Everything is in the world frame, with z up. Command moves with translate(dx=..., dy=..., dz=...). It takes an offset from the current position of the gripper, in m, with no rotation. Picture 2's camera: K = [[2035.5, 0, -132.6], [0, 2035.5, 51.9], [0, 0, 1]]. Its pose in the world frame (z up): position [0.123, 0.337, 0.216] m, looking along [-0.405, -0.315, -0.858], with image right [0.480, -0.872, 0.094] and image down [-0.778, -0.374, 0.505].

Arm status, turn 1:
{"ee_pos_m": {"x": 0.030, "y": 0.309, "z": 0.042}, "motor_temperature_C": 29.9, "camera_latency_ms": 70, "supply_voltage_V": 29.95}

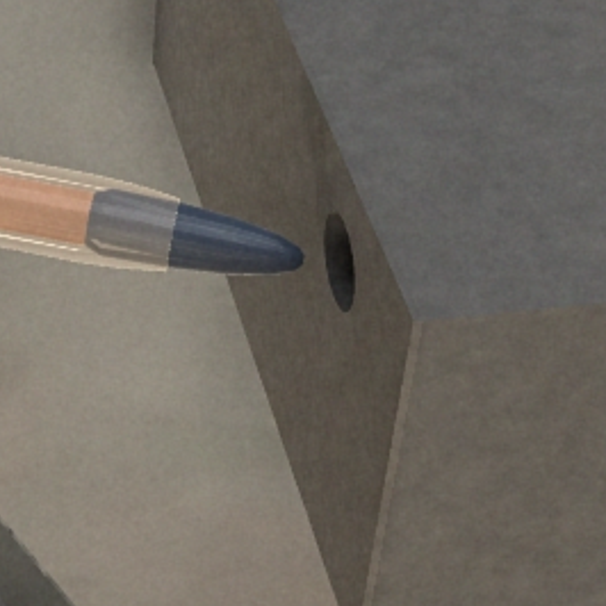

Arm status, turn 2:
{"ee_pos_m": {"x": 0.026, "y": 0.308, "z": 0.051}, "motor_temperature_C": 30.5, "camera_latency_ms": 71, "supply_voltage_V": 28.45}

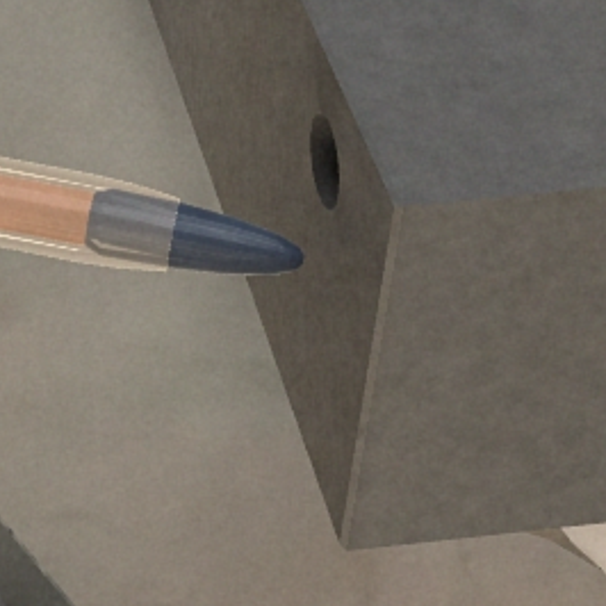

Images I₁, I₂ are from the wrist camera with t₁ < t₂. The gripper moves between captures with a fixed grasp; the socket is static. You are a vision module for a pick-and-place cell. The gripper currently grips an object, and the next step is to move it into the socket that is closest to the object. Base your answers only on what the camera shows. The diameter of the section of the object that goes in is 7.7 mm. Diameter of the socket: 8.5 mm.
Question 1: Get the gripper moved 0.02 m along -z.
translate(dx=0.000, dy=0.000, dz=-0.020)

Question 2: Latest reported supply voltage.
28.45 V
